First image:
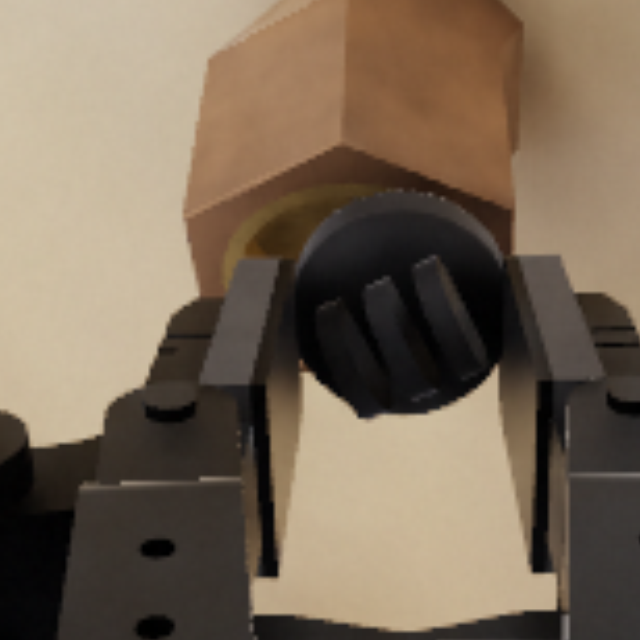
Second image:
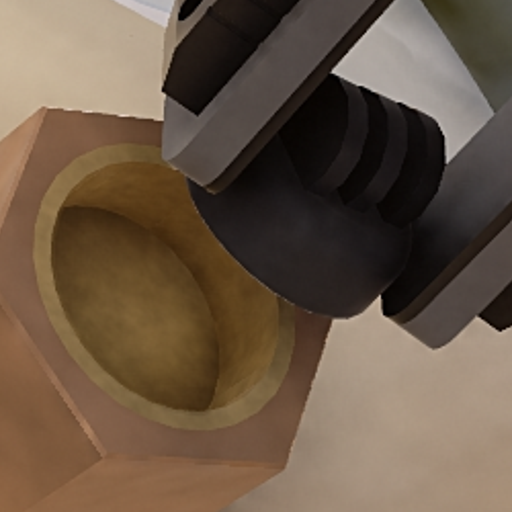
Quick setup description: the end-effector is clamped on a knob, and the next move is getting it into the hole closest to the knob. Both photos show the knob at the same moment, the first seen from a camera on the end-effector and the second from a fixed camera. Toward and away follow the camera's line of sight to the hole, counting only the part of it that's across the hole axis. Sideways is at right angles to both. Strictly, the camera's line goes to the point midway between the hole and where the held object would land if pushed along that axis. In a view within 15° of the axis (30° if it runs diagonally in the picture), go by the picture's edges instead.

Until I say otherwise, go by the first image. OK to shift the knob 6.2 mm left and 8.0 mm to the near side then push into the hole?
No. That move goes the wrong way. Swing the knob's rear end 24° to the far side, pivoting on its leading end. Shift the knob 6.2 mm left and 8.0 mm to the far side. Then guide it straight in.
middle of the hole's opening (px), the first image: (353, 279)
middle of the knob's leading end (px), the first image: (401, 290)
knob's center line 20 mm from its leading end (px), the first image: (402, 363)
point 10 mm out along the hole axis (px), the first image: (352, 337)
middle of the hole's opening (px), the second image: (166, 285)
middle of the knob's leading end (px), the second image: (274, 232)
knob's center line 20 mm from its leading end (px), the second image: (388, 112)
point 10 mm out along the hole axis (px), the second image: (215, 250)
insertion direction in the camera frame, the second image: [-0.51, 0.37, 0.78]
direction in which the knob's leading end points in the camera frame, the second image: [-0.59, 0.65, 0.48]
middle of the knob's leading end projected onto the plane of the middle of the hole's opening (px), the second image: (230, 264)
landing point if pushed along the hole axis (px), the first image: (400, 238)
